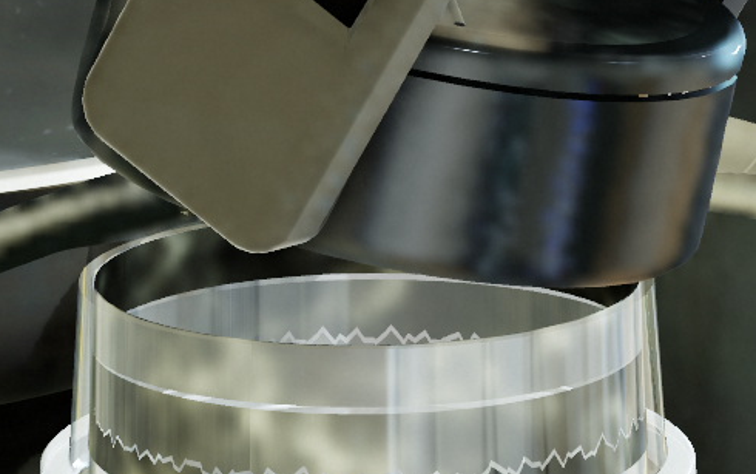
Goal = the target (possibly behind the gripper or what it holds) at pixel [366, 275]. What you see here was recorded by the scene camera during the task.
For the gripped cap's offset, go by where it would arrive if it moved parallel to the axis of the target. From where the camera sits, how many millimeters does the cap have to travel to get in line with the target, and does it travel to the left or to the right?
1.7 mm, to the left
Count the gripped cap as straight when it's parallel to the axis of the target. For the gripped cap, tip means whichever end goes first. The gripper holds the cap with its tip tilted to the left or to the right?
The tip is tilted to the left.
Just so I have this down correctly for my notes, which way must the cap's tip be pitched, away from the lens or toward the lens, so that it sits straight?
Toward
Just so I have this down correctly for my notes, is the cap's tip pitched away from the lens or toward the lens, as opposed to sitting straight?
Away
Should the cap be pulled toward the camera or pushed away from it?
pulled
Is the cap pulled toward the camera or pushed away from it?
pushed
